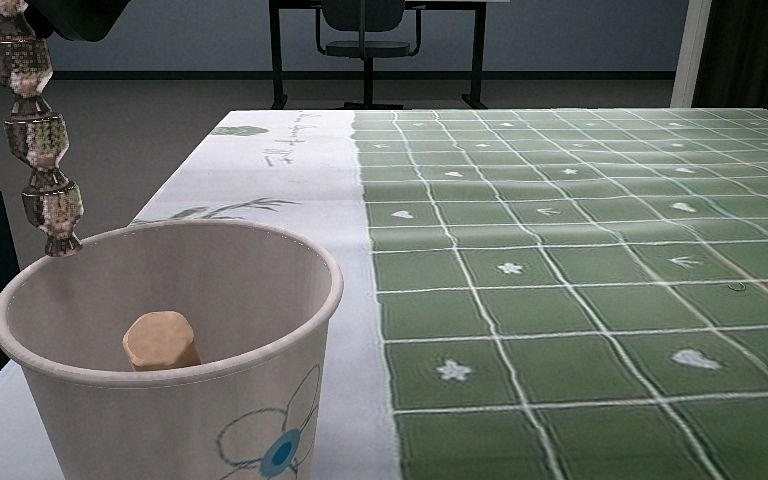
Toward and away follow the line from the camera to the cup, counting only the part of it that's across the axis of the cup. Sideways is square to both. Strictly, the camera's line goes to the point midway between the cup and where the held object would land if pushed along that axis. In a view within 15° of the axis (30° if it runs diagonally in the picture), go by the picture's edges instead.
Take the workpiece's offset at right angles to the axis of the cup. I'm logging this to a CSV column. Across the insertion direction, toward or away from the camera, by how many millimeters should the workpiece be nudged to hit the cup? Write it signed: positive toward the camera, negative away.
19.5
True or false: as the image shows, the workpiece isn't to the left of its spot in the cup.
False
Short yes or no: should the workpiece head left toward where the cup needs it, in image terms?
No
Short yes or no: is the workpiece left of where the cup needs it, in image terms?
Yes
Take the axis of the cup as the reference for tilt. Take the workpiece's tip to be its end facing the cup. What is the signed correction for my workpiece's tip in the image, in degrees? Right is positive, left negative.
-2°
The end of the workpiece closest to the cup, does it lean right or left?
It leans right.
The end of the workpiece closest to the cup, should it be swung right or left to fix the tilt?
It should be swung left.
